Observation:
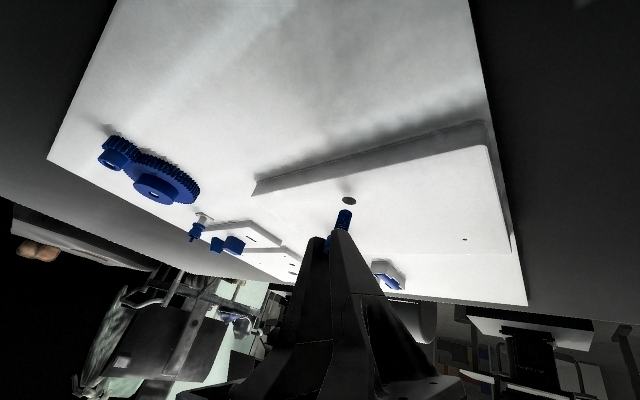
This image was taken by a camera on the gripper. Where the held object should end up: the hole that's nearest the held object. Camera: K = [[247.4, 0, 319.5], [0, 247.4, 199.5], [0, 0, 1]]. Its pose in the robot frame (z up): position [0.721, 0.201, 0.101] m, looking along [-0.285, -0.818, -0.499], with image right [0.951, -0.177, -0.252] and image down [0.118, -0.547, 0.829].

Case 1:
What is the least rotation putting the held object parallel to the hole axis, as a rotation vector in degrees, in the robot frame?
[10, 0, 0]
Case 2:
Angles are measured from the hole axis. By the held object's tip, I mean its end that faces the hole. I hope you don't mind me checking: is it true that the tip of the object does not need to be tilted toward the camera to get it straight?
No
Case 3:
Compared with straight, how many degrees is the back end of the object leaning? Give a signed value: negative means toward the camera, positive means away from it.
-10°
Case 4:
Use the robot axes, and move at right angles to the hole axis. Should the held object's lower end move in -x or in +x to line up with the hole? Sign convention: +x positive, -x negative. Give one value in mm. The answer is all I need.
+0.3
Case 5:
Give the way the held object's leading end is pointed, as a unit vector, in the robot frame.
[0.00, -0.18, -0.98]
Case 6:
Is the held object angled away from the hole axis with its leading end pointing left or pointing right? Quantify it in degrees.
Right, 2°
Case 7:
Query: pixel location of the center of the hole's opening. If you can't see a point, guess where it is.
(349, 201)
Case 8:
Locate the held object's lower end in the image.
(345, 213)
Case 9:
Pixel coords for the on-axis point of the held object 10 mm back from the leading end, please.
(342, 226)
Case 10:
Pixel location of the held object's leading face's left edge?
(339, 211)
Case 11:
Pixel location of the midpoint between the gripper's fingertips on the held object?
(328, 235)
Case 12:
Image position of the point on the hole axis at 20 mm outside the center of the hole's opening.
(342, 229)
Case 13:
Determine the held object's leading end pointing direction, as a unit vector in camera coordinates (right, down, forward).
[0.28, -0.72, 0.64]
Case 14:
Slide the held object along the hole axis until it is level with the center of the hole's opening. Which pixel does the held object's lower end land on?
(348, 200)
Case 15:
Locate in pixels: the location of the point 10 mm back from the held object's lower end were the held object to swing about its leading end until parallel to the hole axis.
(342, 227)
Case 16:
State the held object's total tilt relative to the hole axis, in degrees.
10°
